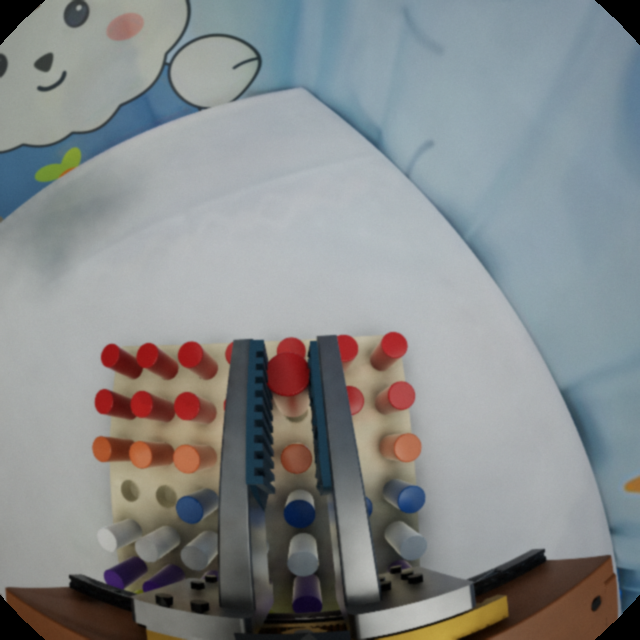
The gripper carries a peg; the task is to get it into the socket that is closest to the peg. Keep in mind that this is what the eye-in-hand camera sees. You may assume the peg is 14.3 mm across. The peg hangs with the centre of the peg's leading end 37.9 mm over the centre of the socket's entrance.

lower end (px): (293, 401)
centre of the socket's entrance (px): (295, 410)
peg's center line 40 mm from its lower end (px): (287, 373)
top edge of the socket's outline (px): (295, 397)
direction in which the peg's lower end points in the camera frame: [-0.05, 0.47, 0.88]
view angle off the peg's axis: 13 degrees
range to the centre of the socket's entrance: 16.6 cm
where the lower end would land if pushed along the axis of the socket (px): (295, 410)
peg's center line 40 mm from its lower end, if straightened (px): (287, 384)
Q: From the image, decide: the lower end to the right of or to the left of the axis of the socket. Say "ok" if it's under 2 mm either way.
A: ok
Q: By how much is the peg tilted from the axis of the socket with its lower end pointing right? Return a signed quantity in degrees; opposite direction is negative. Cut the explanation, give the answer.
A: 0
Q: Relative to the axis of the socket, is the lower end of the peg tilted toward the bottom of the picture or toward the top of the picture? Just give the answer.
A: down
